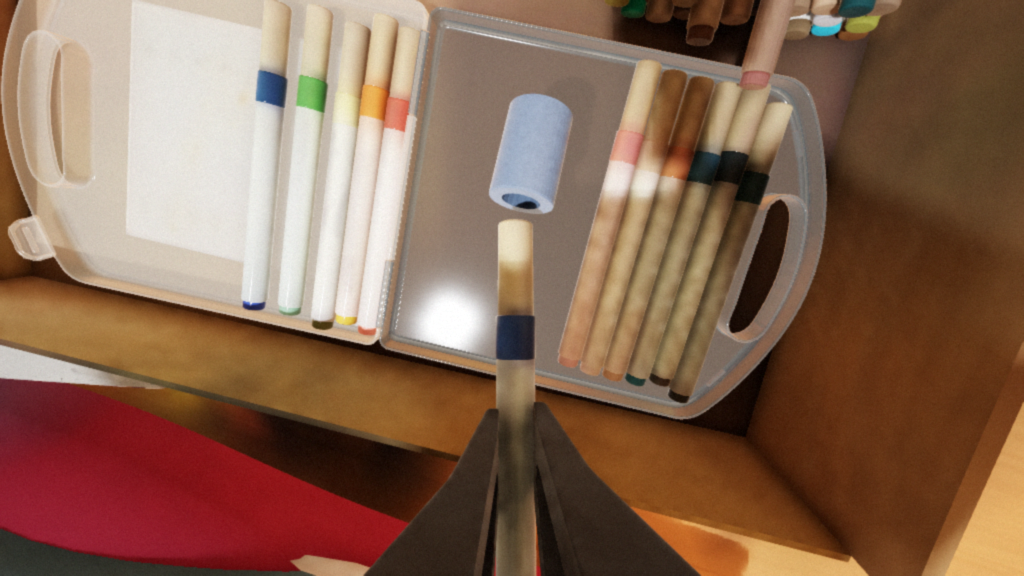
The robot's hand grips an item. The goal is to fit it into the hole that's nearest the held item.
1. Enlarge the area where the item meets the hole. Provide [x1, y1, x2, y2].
[390, 120, 620, 350]
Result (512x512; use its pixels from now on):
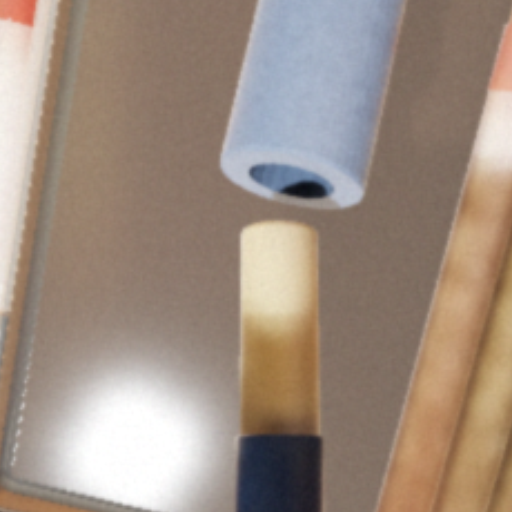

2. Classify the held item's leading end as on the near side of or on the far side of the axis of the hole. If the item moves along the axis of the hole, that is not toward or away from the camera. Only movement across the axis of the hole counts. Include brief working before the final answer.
Leading end at [279, 228], hole at [291, 181]
Gap along the axis ≈ 7.3 mm
Pushed straight in, it lands at [291, 174]
Its miss has a component of 7.1 px to the near side
Scale that way ≈ 2.63 px/mm
Offset = 7.1 / 2.63 = 2.7 mm
Answer: Near side

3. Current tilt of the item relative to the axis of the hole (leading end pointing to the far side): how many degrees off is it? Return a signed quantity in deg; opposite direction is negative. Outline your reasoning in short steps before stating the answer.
If it were straight, the item would be seen about 74° from end-on
It's seen about 75° from end-on
Its tail end leans 75 - 74 = 1° to the far side, so its leading end points to the near side
Answer: -1

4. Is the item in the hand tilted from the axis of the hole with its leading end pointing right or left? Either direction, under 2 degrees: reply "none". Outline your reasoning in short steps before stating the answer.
Leading end at [279, 228]
30 mm back along its center line: [279, 466]
If it were straight, that would be at [226, 460]
The difference has a component of 53.6 px right
At about 8.11 px/mm, that's 53.6 / 8.11 = 6.6 mm
Its tail end leans asin(6.6 / 30) = 13° that way, so its leading end points left
Answer: Left

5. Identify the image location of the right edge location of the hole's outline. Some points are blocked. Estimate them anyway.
[334, 191]

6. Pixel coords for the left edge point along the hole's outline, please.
[248, 171]

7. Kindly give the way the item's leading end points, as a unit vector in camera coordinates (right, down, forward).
[0.00, -1.00, 0.10]

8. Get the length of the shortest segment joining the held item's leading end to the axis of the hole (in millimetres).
2.7 mm
